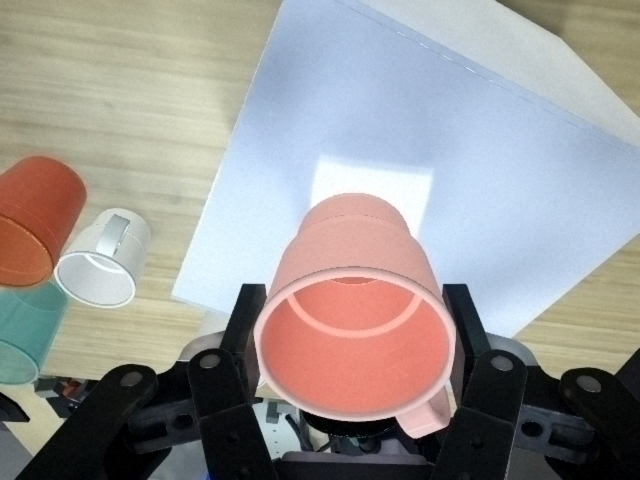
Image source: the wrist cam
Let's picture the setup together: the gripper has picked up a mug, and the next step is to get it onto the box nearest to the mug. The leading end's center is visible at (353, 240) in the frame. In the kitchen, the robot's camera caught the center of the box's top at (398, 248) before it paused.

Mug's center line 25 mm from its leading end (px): (353, 275)

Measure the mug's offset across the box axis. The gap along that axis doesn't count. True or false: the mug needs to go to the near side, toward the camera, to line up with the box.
False

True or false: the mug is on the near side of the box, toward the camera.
True

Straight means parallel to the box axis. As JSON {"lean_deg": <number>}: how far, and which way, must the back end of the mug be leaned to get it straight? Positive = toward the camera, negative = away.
{"lean_deg": -10}

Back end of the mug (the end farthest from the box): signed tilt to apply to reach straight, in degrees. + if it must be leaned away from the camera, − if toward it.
10°
